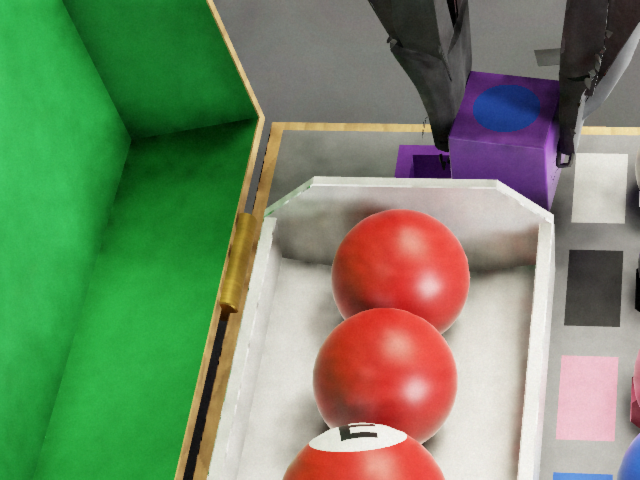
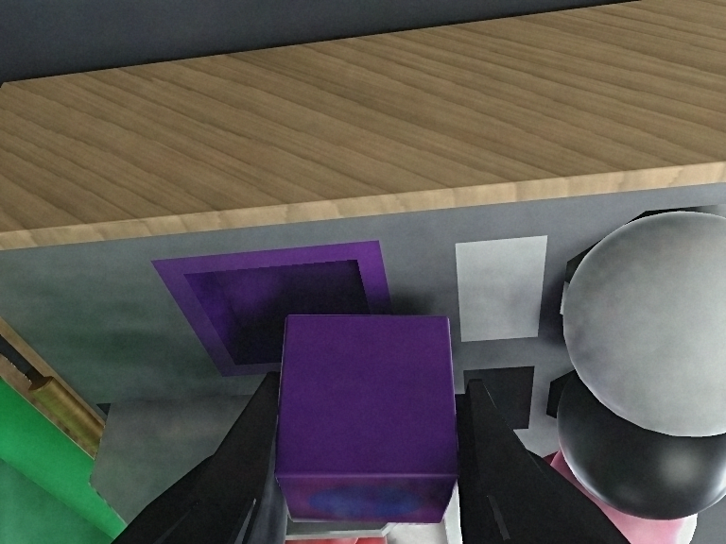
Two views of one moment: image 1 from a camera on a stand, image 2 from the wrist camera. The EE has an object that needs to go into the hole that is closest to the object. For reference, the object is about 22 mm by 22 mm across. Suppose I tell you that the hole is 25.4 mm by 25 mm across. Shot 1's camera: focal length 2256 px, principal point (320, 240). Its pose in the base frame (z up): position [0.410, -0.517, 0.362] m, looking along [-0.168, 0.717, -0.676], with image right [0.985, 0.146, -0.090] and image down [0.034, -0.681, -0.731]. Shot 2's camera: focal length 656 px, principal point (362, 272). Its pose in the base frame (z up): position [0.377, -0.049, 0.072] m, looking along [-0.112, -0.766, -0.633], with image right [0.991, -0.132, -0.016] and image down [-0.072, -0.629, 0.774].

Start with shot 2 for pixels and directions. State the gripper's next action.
Tilt the object's rear end 5° toward the viewer, pivoting on its leading end. Roll it 7° anticlockwise, as seen from its rear end. Move the object 12 mm to the left and 1 mm away from the viewer. Then guide it straight in.
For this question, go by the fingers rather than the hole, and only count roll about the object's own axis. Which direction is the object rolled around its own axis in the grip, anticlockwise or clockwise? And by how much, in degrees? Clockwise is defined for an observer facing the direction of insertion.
0°
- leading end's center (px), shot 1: (511, 176)
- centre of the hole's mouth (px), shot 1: (461, 190)
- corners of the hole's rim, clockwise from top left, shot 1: (413, 153), (520, 156), (511, 229), (400, 225)
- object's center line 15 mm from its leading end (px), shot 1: (508, 130)
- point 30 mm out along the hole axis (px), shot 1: (454, 90)
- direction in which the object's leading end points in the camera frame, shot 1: [0.11, 0.67, 0.73]
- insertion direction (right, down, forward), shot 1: [0.09, 0.73, 0.68]
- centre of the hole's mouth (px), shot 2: (290, 317)
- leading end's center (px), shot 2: (367, 350)
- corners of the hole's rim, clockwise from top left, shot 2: (183, 273), (360, 259), (380, 356), (233, 364)
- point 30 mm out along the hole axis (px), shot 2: (269, 513)
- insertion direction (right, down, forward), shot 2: [0.02, -0.77, 0.63]
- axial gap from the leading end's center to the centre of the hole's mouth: 6 mm
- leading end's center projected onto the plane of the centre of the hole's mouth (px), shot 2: (367, 317)
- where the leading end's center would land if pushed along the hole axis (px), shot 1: (511, 196)
